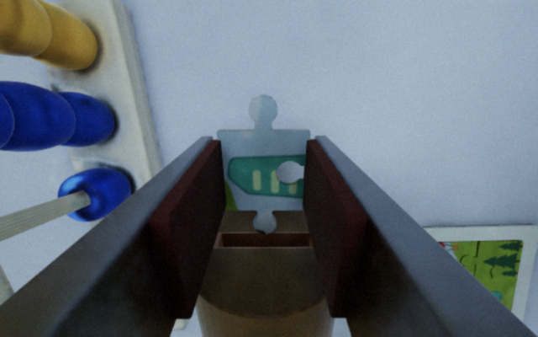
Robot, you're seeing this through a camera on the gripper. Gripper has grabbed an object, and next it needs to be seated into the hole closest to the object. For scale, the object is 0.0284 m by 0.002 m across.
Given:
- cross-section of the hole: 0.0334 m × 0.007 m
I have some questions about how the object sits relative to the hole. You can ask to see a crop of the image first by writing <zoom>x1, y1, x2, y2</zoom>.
<zoom>120, 50, 370, 300</zoom>
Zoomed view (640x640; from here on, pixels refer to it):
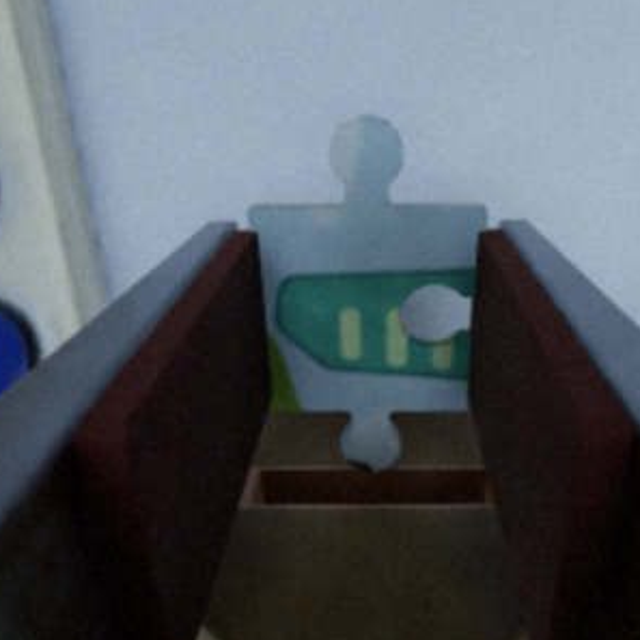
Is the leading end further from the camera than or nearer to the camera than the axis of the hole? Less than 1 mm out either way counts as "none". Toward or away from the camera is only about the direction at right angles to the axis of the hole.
Further
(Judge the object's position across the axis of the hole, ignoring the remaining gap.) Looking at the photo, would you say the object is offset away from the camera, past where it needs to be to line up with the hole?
Yes
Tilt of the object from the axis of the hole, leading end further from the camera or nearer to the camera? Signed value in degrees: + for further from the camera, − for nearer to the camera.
-2.0
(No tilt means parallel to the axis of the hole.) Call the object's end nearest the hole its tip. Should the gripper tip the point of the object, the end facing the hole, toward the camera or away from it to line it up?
Away from it
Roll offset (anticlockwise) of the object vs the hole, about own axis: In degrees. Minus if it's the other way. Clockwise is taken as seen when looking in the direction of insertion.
+0.2
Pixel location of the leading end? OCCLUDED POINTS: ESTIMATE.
[371, 467]
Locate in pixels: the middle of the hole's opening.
[372, 486]
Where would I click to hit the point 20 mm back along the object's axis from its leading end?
[369, 345]
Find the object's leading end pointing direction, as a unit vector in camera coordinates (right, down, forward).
[0.00, 0.92, 0.40]
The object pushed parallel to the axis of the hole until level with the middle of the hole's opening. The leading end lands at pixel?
[371, 470]
